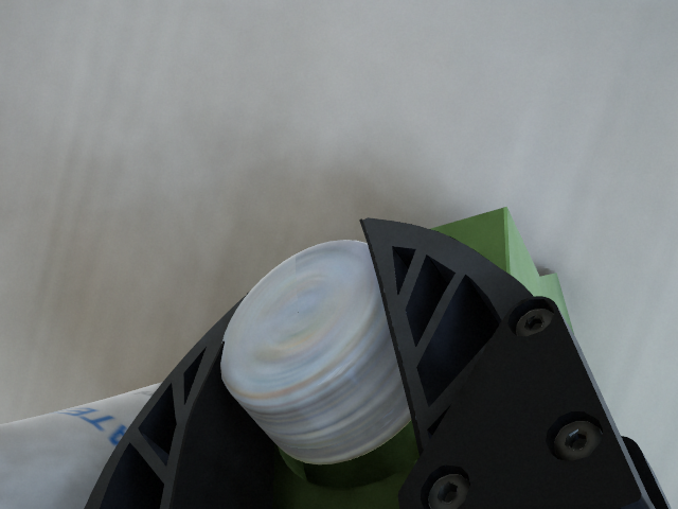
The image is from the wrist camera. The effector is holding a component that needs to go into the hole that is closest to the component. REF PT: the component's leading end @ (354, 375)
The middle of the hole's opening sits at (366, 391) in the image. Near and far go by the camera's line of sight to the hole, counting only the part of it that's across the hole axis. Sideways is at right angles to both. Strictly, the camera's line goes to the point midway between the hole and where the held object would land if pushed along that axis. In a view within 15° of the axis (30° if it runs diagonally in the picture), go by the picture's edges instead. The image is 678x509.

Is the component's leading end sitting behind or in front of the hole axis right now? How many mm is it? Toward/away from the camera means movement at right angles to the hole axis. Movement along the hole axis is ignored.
In front, 2.4 mm
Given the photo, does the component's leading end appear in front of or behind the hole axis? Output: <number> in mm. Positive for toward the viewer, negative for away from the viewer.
2.4
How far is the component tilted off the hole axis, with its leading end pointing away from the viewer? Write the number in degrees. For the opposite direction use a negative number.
-3
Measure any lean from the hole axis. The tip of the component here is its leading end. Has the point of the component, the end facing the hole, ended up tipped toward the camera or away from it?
Toward the camera
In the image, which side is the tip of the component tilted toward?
Right
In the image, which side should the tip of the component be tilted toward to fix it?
Left
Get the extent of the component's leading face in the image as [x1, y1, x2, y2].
[271, 295, 446, 466]
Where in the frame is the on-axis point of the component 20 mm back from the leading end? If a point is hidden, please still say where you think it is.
(300, 314)
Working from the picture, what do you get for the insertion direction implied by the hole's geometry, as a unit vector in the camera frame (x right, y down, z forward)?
[0.46, 0.67, 0.58]
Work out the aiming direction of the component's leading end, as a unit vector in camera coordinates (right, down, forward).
[0.52, 0.65, 0.55]
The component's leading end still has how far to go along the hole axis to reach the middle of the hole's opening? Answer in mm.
8.2 mm
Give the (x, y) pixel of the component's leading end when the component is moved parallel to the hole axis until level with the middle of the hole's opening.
(372, 397)
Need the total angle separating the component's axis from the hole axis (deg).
5 degrees
